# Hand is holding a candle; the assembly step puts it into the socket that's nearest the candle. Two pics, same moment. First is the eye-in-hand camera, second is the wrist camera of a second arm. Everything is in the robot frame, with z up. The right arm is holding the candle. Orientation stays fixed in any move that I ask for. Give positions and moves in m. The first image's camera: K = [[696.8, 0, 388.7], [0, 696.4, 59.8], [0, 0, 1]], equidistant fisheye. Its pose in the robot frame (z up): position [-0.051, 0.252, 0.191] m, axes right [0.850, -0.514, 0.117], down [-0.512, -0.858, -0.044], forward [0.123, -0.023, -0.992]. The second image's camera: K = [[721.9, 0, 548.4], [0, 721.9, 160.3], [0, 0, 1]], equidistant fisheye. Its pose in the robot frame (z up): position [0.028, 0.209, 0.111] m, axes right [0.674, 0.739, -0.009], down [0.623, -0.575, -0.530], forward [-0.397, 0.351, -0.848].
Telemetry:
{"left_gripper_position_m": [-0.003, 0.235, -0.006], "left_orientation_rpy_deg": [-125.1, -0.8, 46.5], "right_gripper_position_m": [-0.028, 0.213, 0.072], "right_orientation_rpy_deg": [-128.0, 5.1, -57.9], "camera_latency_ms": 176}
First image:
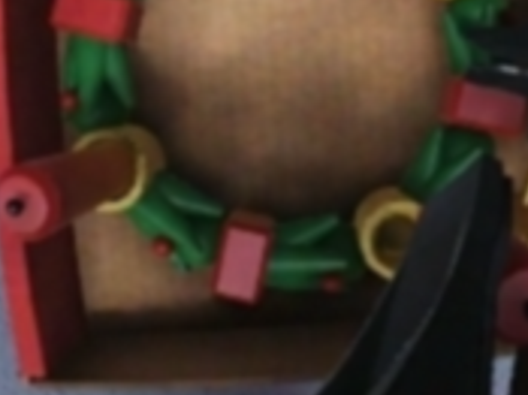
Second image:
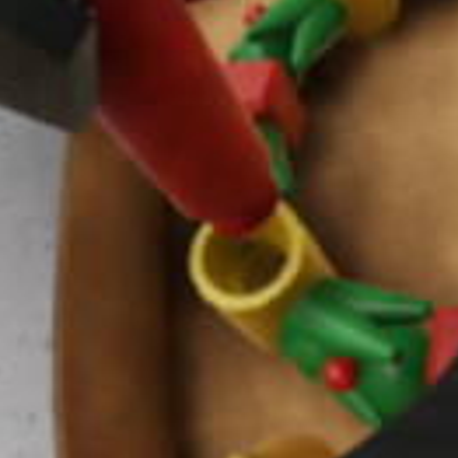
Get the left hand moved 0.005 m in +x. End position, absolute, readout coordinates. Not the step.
[0.002, 0.235, -0.006]

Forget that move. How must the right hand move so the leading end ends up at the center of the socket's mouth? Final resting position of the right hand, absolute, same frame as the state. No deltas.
[-0.038, 0.208, 0.047]
